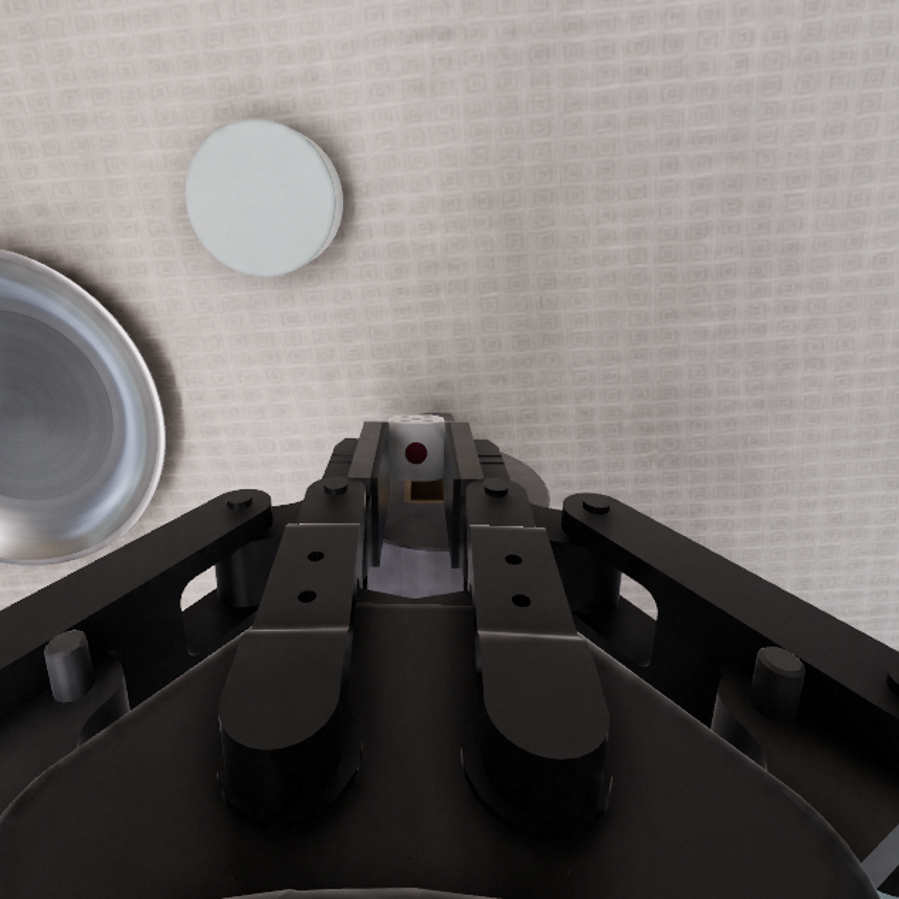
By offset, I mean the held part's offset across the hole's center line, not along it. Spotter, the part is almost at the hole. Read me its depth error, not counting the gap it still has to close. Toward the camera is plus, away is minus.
+8.4 mm
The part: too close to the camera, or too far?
Too close
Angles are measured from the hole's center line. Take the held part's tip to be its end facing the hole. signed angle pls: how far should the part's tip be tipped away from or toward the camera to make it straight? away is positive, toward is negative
+12.0°
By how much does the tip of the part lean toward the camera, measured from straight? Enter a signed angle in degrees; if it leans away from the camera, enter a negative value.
12.0°
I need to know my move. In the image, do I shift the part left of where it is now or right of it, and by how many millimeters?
Right of it, 6.9 mm
